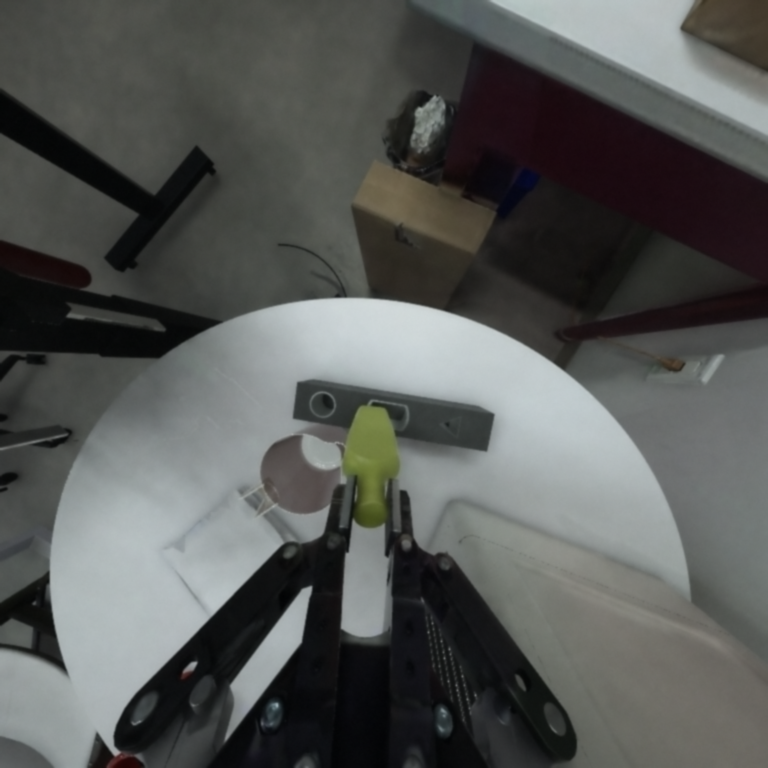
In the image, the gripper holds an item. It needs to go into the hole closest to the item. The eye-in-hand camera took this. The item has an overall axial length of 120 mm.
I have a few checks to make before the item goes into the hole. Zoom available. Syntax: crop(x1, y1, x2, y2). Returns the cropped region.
crop(300, 360, 480, 540)
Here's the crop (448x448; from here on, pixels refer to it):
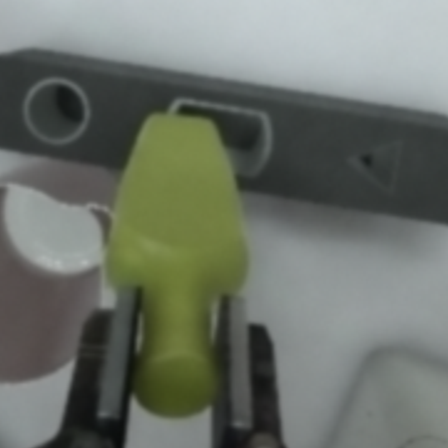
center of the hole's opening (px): [216, 137]
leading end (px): [179, 138]
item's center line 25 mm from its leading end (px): [178, 170]
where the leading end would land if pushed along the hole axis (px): [180, 135]
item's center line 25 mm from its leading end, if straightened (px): [172, 153]
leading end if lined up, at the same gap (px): [215, 140]
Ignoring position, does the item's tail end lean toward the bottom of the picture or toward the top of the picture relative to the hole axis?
down
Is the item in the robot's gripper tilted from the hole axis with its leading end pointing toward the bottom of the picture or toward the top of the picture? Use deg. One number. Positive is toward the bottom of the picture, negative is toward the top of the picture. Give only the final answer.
-16.4
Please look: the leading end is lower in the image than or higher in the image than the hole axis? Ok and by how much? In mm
0.7 mm higher
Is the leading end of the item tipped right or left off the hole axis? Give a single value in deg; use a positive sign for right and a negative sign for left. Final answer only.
-5.5
